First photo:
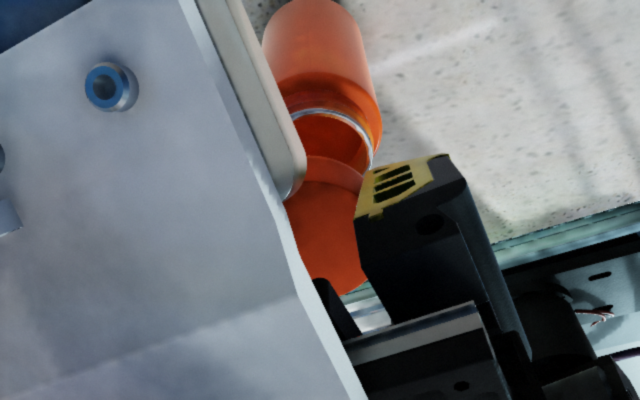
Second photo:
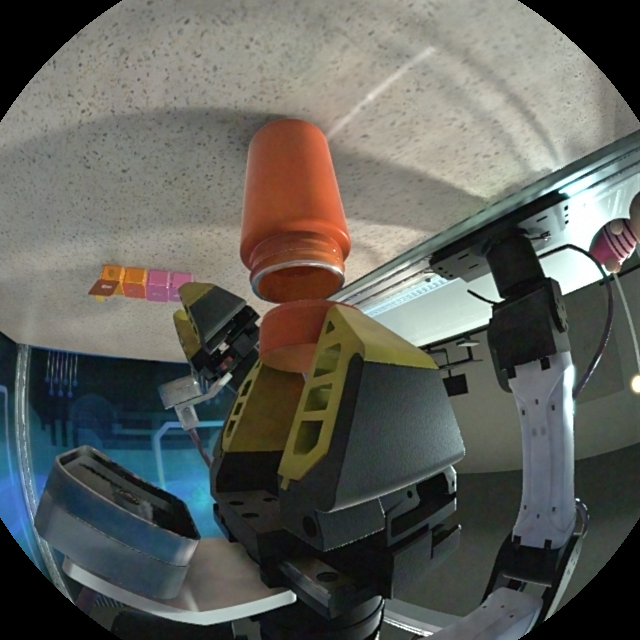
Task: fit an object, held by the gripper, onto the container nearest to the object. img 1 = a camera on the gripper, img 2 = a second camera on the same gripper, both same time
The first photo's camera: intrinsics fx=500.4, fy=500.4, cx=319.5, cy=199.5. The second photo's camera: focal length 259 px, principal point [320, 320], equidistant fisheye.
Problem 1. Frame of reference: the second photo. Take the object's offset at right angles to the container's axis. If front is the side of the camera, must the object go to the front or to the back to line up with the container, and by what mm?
To the front, 15.4 mm.
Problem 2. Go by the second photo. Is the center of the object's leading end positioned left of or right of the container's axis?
right
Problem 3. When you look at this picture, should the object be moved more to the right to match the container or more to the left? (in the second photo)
left
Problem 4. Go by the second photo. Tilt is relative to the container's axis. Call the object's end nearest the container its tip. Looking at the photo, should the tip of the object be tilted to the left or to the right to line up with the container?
To the left.
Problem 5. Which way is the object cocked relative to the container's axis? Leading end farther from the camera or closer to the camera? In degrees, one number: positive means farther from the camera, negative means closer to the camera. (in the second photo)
+6.0
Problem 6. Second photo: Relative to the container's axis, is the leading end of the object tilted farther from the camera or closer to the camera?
farther
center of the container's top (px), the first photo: [317, 159]
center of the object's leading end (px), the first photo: [310, 216]
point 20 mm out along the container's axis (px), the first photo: [318, 194]
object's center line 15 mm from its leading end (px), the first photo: [309, 240]
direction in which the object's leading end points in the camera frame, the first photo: [0.00, -0.52, 0.85]
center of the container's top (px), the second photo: [298, 287]
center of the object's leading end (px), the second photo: [314, 324]
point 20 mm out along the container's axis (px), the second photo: [302, 331]
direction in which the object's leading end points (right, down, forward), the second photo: [-0.01, -0.91, 0.41]
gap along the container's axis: 12.7 mm
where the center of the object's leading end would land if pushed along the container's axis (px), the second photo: [311, 299]
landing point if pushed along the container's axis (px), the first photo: [310, 194]
